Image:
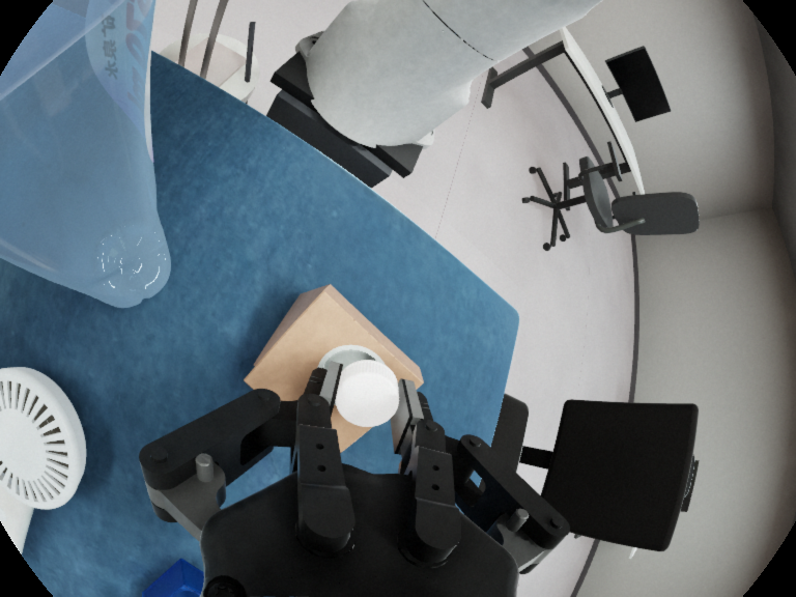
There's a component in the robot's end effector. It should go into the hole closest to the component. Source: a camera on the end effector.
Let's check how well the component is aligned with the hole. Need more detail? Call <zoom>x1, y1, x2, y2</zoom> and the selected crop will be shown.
<zoom>270, 290, 440, 460</zoom>
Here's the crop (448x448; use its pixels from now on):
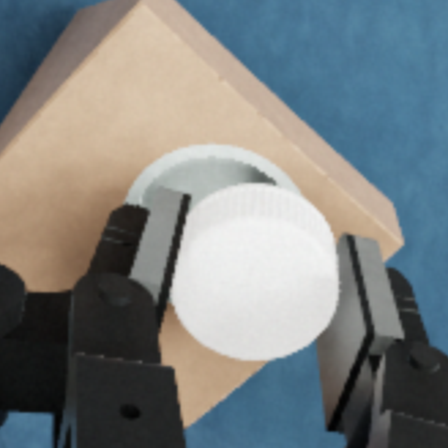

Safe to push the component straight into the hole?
Not yet. Shift the component 8.9 mm to the left and 6.3 mm away from the viewer. Then push it straight in.

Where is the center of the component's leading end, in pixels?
(255, 257)

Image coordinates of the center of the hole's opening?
(215, 234)

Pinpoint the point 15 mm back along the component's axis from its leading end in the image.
(254, 294)

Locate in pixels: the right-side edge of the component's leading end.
(334, 266)

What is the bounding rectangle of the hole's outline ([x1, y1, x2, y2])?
[133, 156, 298, 304]

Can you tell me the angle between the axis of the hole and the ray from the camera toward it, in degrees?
27 deg

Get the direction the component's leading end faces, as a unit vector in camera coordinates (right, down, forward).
[-0.08, -0.19, 0.98]

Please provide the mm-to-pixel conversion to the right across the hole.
4.5

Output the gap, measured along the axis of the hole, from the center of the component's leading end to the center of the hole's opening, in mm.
20.4 mm

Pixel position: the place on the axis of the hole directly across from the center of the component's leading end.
(207, 278)

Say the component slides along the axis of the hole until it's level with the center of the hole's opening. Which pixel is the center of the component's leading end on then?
(258, 214)
